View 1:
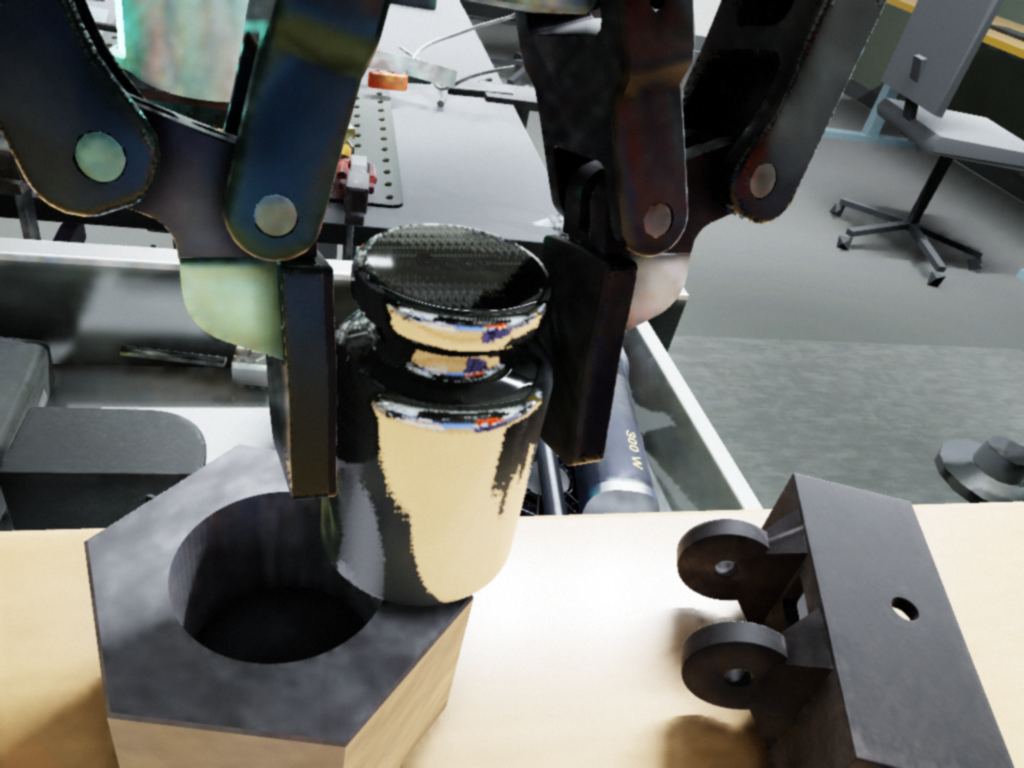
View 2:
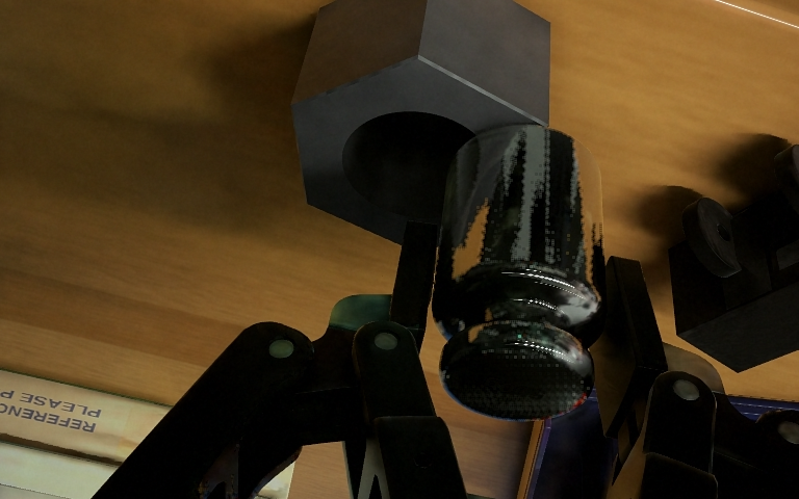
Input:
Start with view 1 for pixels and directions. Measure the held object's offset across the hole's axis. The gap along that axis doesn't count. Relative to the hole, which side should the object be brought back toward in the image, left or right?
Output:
Left
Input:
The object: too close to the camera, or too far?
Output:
Too far
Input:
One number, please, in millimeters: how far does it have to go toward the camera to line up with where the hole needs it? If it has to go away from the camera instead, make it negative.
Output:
+10.3 mm
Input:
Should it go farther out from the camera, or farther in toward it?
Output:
Farther in toward the camera, 10.3 mm.
